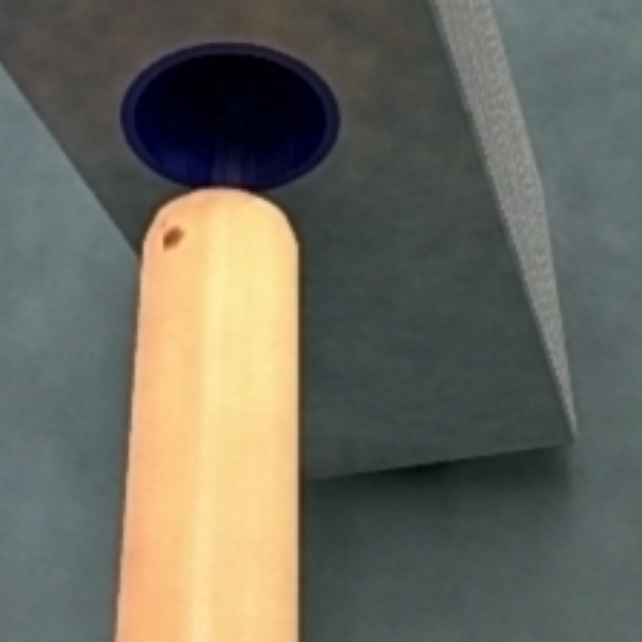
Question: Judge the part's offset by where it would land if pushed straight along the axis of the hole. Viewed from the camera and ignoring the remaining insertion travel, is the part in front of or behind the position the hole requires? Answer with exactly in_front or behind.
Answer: behind
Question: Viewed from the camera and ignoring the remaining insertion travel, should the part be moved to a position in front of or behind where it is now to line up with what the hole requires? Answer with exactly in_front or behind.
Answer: in_front
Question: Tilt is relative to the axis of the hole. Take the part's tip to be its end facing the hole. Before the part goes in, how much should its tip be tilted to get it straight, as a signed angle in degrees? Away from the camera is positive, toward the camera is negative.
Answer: +5°
